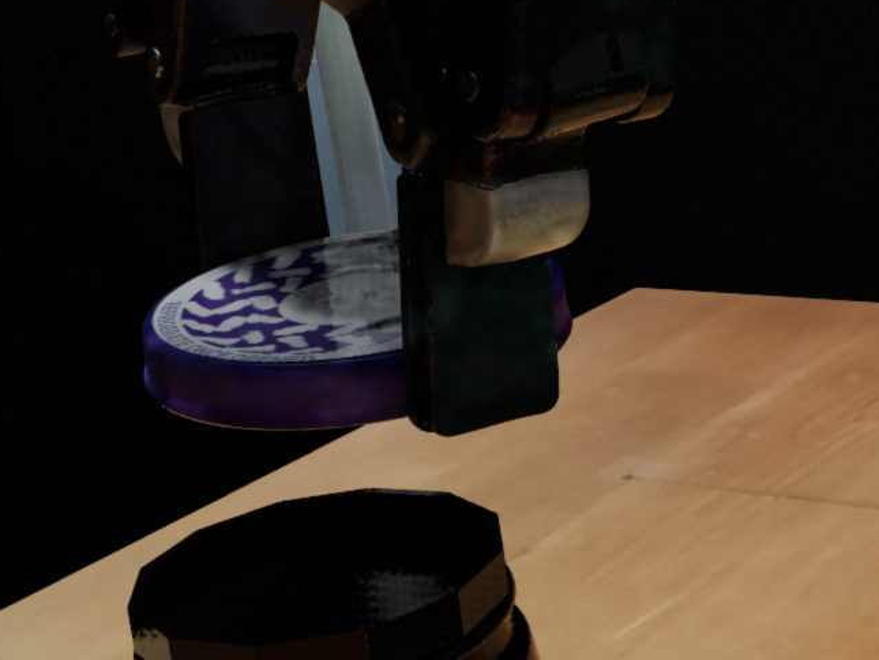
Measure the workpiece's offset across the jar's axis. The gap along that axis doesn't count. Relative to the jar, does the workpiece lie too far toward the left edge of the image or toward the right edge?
It lies too far toward the right edge.

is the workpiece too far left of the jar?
no

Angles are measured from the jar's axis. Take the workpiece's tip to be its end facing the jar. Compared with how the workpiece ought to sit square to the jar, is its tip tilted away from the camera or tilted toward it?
Away from the camera

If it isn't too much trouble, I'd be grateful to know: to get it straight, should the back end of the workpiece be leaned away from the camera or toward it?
Away

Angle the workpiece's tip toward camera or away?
toward
